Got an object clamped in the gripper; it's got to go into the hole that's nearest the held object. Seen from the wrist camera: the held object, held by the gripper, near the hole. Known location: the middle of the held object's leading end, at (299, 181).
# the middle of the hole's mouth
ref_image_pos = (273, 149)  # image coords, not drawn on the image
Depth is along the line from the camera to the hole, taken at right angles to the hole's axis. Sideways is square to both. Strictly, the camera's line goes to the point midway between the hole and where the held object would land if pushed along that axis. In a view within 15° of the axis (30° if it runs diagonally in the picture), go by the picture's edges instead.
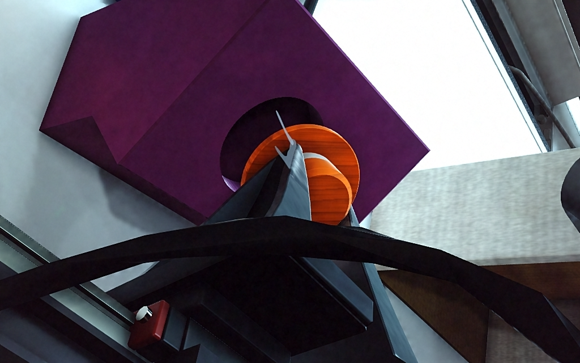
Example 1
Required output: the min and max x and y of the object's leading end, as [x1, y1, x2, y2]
[240, 123, 355, 236]

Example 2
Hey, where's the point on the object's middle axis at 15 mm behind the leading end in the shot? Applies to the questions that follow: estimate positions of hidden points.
(317, 203)

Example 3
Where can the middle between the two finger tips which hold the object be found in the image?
(312, 181)

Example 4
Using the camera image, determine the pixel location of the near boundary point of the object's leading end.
(263, 140)

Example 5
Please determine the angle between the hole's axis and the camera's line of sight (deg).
42°

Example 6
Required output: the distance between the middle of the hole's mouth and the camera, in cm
20.5 cm

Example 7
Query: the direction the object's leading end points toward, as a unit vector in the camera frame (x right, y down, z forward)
[-0.31, -0.40, 0.86]

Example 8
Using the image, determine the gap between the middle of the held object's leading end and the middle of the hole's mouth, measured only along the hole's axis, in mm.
19.1 mm

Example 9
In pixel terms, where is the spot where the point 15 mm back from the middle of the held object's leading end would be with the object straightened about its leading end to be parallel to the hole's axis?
(324, 210)

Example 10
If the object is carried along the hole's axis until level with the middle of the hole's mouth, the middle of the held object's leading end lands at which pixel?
(271, 149)

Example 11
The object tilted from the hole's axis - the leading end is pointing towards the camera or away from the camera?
away

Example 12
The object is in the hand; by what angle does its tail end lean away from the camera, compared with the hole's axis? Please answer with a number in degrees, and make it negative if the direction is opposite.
-14

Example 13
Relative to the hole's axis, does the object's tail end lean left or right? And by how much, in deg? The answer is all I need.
left, 1°

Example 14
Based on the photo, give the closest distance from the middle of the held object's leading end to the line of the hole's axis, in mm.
0.9 mm
